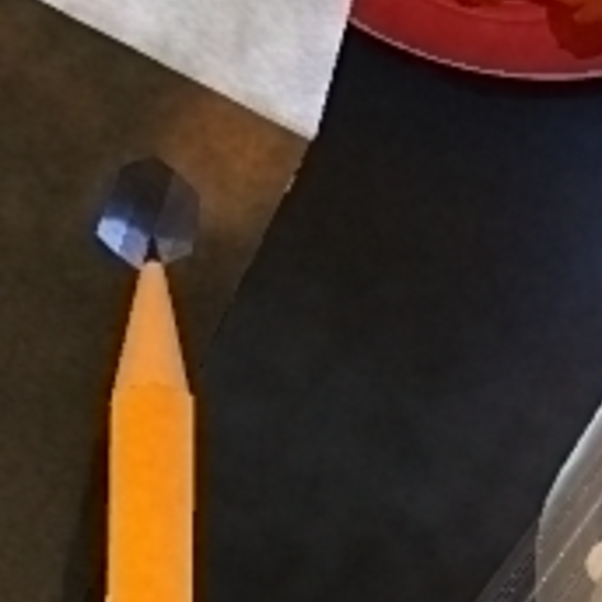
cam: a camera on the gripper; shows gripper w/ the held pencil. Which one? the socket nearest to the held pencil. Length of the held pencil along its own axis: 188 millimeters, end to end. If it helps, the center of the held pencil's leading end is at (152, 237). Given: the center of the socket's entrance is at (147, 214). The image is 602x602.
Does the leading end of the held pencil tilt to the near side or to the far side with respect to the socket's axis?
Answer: near side
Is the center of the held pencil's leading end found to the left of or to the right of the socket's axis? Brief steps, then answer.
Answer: Leading end at (152, 237), socket at (147, 214)
Gap along the axis ≈ 2.8 mm
Pushed straight in, it lands at (158, 218)
Its miss has a component of 12.0 px right
Scale that way ≈ 11.41 px/mm
Offset = 12.0 / 11.41 = 1.1 mm
Final answer: right
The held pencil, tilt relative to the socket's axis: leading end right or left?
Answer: left
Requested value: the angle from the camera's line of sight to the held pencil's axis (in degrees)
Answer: 52 deg
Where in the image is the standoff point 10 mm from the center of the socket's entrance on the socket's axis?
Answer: (123, 282)
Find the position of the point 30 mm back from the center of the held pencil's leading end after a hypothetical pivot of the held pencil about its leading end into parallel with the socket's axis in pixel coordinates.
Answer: (76, 461)
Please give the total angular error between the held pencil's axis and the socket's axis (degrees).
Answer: 25 deg
